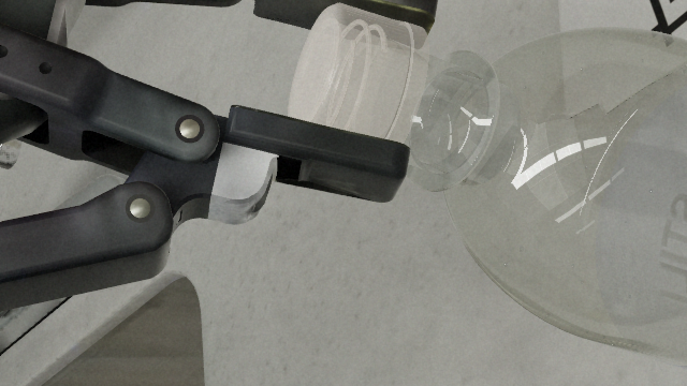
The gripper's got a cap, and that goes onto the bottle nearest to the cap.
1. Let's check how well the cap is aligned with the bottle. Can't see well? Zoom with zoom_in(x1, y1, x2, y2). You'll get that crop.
zoom_in(280, 0, 550, 270)
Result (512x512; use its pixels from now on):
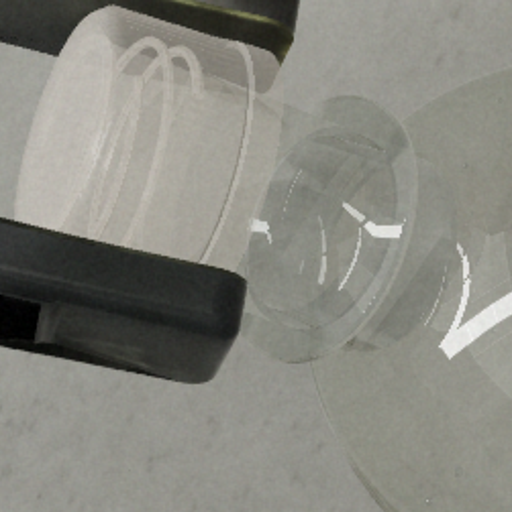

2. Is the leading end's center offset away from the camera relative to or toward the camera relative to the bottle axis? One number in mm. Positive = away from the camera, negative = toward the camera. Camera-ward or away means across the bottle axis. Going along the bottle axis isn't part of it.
1.3

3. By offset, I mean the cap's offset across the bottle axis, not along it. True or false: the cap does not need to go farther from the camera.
True

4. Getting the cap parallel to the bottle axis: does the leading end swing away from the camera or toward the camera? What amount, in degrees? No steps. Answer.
away, 17°

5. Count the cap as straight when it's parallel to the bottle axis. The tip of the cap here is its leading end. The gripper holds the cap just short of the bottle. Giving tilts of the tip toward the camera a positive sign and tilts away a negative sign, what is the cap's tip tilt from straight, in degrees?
+17°

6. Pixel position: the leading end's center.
(224, 184)

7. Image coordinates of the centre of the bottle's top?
(304, 222)

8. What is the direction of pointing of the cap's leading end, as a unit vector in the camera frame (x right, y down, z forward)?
[0.92, 0.26, 0.28]

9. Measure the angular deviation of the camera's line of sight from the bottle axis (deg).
54°

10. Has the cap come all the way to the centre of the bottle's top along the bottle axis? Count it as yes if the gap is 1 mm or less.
no

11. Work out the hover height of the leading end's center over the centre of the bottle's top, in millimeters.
11.1 mm

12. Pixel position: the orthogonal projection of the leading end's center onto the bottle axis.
(227, 194)

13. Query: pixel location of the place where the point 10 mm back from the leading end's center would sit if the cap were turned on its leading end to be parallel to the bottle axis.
(153, 157)

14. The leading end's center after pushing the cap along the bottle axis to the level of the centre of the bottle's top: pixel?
(300, 212)
